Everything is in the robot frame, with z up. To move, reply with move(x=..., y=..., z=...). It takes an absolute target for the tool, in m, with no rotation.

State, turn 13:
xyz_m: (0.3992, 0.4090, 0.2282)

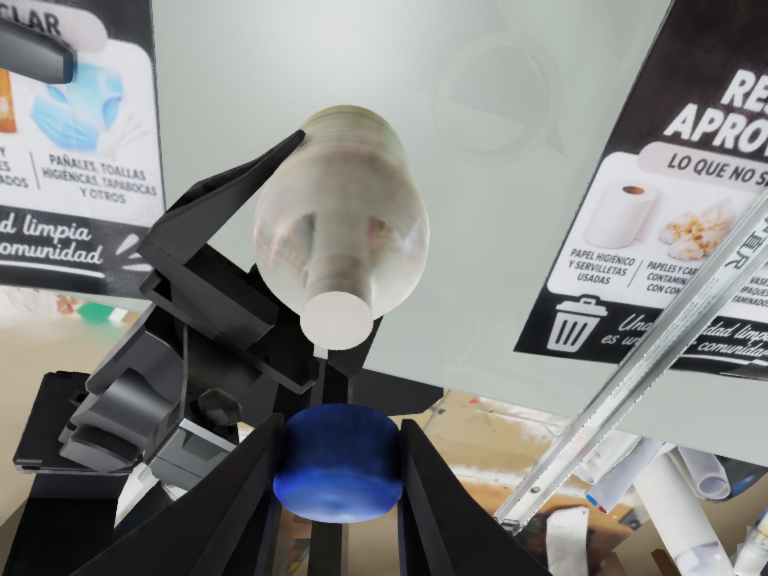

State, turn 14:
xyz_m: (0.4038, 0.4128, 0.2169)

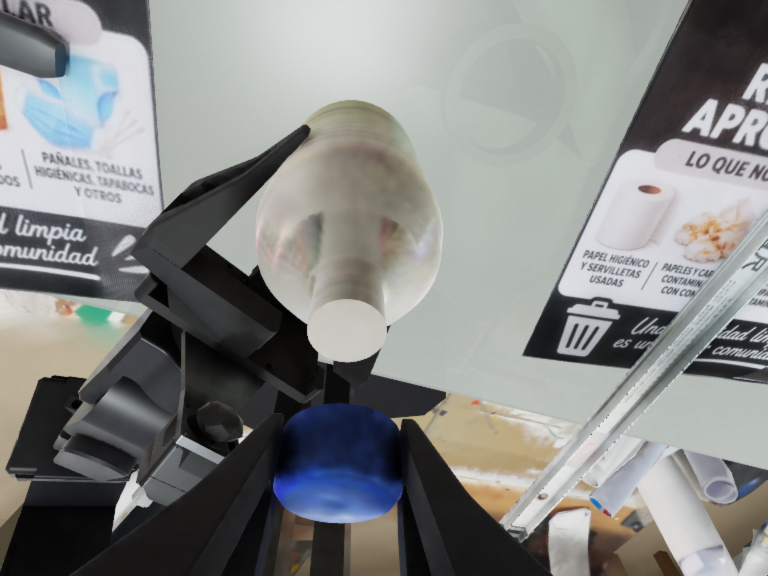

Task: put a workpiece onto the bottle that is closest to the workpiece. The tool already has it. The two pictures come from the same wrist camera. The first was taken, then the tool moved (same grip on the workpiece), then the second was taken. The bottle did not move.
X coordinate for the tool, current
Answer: 0.4038 m
